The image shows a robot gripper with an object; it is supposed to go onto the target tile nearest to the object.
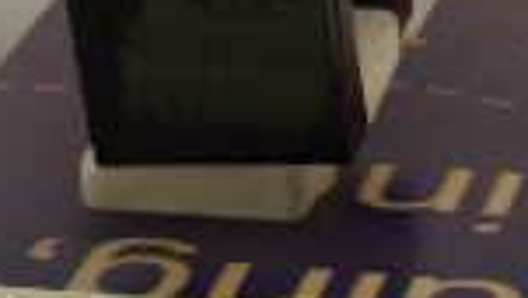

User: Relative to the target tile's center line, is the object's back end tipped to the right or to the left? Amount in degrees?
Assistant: 0 degrees
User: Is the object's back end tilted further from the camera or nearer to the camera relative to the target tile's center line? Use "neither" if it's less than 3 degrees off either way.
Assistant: neither
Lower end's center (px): (271, 91)
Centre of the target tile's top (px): (215, 123)
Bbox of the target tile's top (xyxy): [73, 74, 351, 174]
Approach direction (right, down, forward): [0.04, 0.94, 0.34]
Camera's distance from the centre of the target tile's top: 34.2 cm
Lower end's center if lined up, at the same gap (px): (214, 92)
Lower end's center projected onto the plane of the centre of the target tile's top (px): (272, 122)
